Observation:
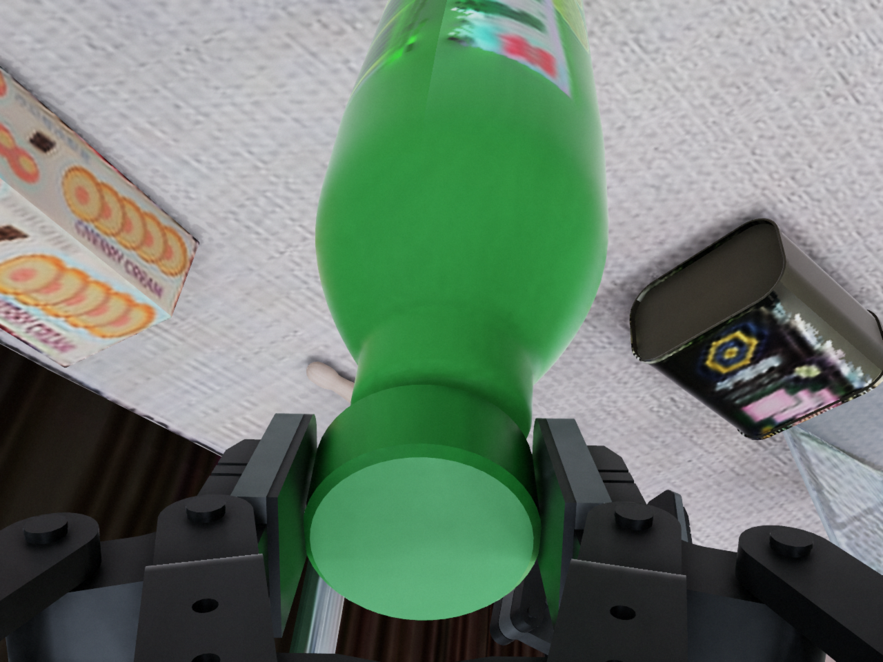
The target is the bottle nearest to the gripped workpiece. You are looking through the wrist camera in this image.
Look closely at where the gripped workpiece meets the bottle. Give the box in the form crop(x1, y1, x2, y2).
crop(230, 312, 580, 662)
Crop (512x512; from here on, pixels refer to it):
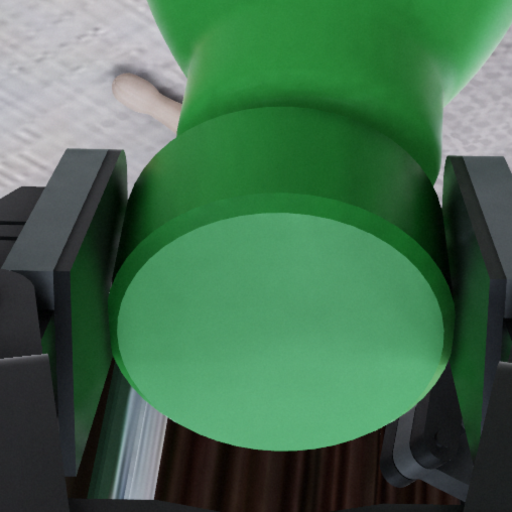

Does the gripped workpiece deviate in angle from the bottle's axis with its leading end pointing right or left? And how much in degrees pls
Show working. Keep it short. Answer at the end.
Leading end at (284,237)
10 mm back along its center line: (282,293)
If it were straight, that would be at (275,308)
The difference has a component of 5.1 px right
At about 8.4 px/mm, that's 5.1 / 8.4 = 0.6 mm
Its back end leans asin(0.6 / 10) = 3° that way, so its leading end points left
So: left, 3 deg

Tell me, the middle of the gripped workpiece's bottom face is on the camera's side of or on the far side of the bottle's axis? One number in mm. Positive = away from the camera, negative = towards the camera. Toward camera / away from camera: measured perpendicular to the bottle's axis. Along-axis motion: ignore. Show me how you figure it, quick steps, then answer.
Leading end at (284,237), bottle at (306,169)
Gap along the axis ≈ 7.8 mm
Pushed straight on, it lands at (290,186)
Its miss has a component of 19.3 px away from the camera
Scale that way ≈ 4.59 px/mm
Offset = 19.3 / 4.59 = 4.2 mm
So: 4.2

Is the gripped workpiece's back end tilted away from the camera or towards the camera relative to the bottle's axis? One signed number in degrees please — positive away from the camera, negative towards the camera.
-16

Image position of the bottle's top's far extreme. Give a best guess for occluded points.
(297,240)

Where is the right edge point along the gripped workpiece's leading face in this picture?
(442,250)

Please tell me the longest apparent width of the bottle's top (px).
261 px

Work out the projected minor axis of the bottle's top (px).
155 px

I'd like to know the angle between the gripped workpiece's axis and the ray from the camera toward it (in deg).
41 deg
